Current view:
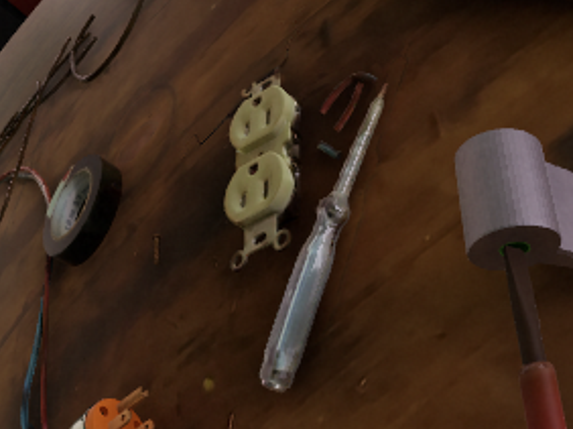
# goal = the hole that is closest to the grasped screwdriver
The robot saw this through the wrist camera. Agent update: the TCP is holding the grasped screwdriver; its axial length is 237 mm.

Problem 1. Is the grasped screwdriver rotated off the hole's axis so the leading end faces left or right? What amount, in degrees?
0.2° left
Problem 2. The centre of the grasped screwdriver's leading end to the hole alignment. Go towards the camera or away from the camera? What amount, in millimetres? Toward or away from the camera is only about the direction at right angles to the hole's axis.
3 mm away
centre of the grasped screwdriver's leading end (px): (513, 248)
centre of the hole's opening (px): (514, 249)
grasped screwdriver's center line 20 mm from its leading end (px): (526, 322)
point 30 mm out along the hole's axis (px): (535, 360)
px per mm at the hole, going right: 3.9
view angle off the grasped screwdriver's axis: 63.2°
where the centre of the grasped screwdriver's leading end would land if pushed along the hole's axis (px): (512, 244)
